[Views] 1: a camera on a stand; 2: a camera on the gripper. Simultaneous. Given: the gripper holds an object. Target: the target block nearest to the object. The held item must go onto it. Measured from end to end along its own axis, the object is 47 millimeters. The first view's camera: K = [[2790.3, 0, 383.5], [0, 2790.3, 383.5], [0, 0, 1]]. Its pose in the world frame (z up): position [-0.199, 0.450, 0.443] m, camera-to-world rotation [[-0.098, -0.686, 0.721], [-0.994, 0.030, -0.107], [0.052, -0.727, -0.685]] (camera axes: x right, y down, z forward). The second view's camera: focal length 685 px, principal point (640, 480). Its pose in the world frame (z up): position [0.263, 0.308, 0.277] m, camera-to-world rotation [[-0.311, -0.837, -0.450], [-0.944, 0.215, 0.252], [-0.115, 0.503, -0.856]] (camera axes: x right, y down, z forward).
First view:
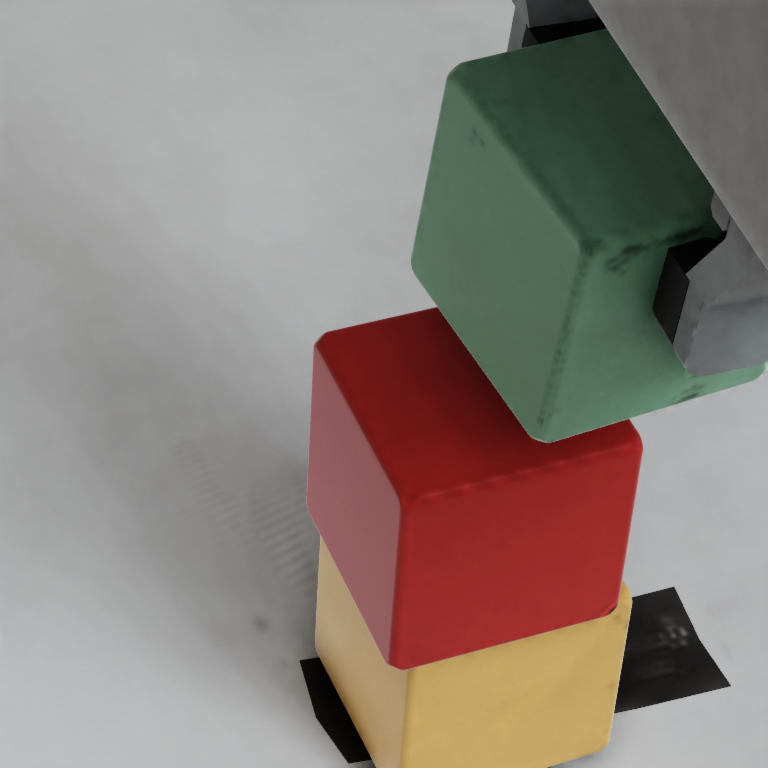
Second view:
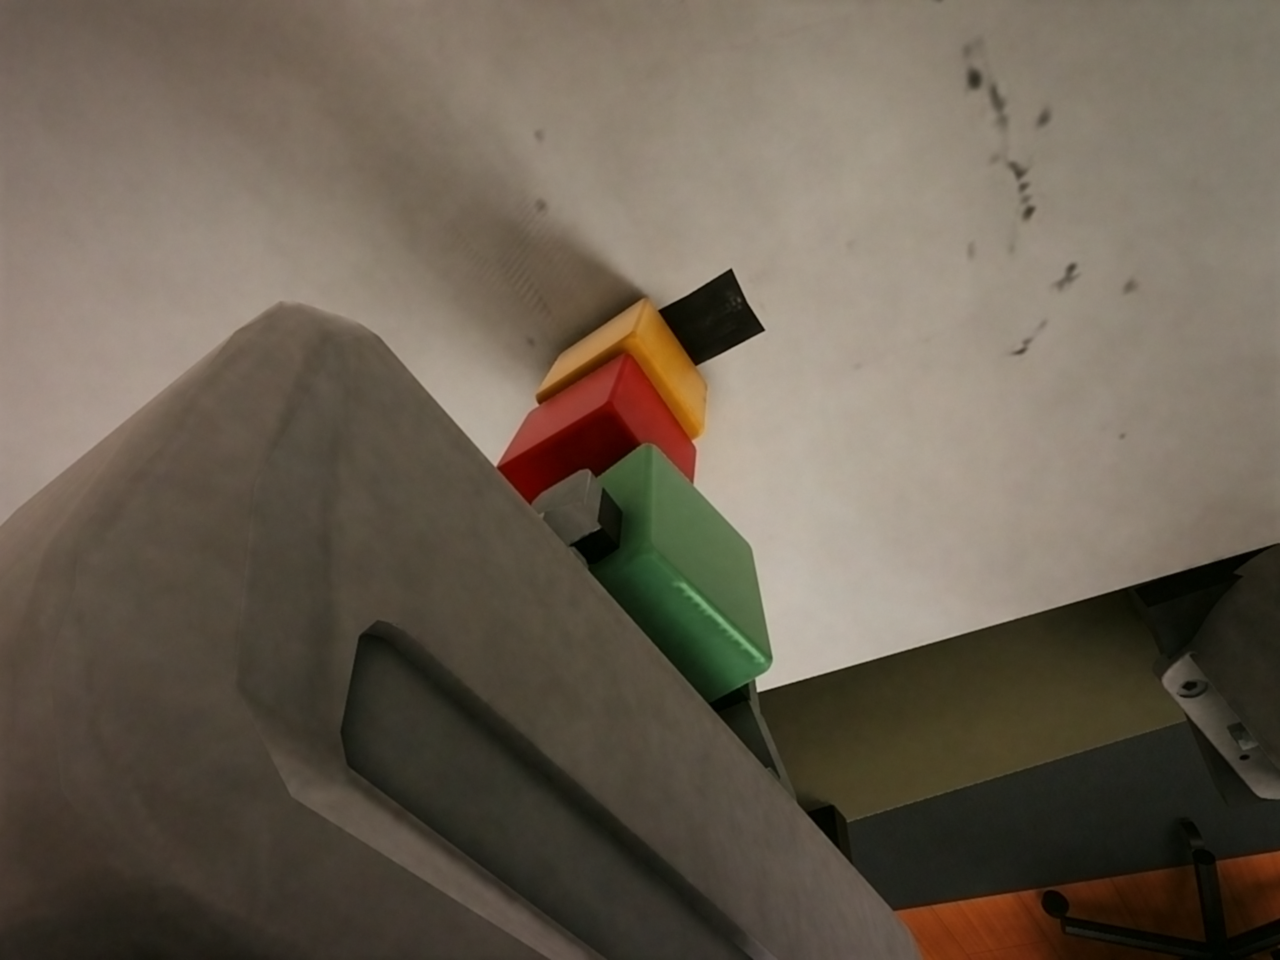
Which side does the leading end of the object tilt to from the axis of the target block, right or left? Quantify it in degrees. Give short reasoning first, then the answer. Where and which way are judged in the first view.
Leading end at (584, 324)
30 mm back along its center line: (617, 198)
If it were straight, that would be at (602, 192)
The difference has a component of 15.9 px right
At about 5.94 px/mm, that's 15.9 / 5.94 = 2.7 mm
Its rear end leans asin(2.7 / 30) = 5° that way, so its leading end points left
So: left, 5°

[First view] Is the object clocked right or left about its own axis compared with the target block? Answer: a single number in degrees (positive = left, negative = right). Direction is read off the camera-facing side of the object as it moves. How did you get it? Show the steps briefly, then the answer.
Across its leading end, its midline runs from (468, 357) to (695, 292)
Matched to the target block, that would run from (462, 346) to (702, 302)
So it's rolled about 6° right
So: -6

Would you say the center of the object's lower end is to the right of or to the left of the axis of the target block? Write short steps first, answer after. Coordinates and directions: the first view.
Leading end at (584, 324), target block at (476, 385)
Gap along the axis ≈ 20.1 mm
Pushed straight on, it lands at (572, 406)
Its miss has a component of 97.8 px right
Scale that way ≈ 5.51 px/mm
Offset = 97.8 / 5.51 = 17.7 mm
So: right

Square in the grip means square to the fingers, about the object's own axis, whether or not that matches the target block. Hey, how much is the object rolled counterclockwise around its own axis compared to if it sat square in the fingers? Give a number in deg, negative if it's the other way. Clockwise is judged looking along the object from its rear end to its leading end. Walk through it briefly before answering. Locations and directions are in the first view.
Across its leading end, its midline runs from (468, 357) to (695, 292)
Square in the fingers, that would run from (461, 346) to (702, 302)
So it's rolled about 7° counterclockwise
So: 7

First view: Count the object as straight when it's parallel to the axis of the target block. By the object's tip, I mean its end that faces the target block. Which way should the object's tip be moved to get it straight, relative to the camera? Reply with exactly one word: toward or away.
toward

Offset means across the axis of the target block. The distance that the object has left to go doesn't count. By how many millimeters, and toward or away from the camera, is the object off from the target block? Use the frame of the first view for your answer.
2.5 mm toward the camera.
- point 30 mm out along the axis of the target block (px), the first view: (489, 260)
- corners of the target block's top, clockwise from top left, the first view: (310, 331), (543, 278), (648, 441), (404, 502)
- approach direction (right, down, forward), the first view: [-0.05, 0.73, 0.68]
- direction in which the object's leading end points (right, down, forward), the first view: [-0.14, 0.69, 0.71]
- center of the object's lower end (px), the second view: (639, 537)
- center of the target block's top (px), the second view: (591, 495)
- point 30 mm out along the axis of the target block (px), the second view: (572, 551)
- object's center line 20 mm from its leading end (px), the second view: (638, 582)
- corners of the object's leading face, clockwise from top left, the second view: (525, 529), (649, 436), (753, 545), (631, 622)
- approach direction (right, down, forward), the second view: [0.11, -0.50, 0.86]
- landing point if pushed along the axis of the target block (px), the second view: (647, 500)

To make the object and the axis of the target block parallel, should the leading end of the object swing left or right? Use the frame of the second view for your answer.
right

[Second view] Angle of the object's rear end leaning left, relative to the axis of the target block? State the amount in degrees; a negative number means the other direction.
-5
